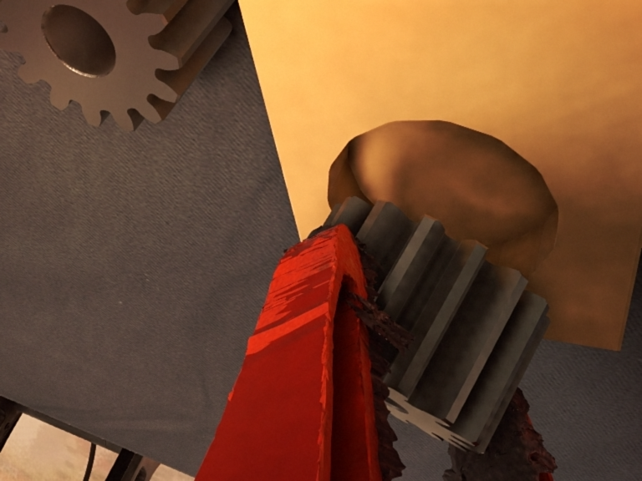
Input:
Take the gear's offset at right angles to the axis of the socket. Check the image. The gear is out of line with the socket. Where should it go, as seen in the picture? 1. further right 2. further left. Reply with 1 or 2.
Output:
2
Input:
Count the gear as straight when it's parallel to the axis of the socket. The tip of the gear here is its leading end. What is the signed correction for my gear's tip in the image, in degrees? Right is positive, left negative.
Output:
-11°
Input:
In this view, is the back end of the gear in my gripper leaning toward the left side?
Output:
Yes
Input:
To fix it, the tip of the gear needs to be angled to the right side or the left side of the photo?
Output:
It needs to be angled to the left side.
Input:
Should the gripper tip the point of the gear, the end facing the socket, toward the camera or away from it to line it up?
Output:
Away from it
